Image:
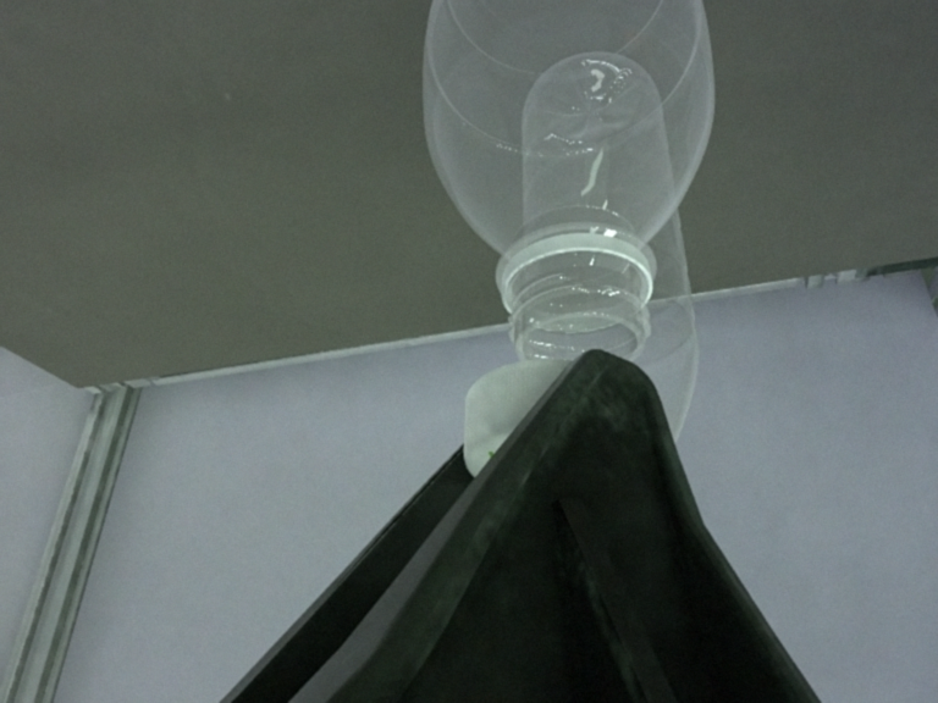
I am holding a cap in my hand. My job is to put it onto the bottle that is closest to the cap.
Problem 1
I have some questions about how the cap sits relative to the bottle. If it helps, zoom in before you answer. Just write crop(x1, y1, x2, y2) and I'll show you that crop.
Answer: crop(340, 200, 700, 560)
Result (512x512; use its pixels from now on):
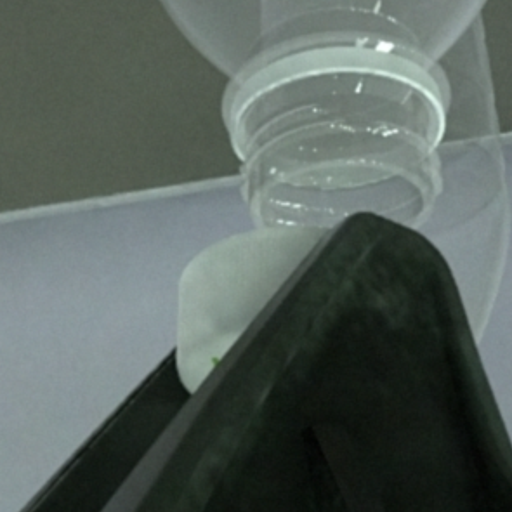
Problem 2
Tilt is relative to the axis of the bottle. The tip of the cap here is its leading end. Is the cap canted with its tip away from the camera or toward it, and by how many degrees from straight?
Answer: Tip away from the camera, 7°
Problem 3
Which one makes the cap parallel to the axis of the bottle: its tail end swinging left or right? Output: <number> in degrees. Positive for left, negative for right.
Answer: -1
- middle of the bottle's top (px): (340, 210)
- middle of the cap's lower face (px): (296, 292)
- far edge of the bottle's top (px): (340, 252)
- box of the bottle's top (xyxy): [248, 160, 435, 252]
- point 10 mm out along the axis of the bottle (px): (344, 276)
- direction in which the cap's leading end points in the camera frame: [0.05, -0.81, 0.59]
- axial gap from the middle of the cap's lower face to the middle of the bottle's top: 12.2 mm
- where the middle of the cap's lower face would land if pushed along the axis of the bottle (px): (293, 210)
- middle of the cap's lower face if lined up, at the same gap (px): (345, 292)
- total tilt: 7 degrees
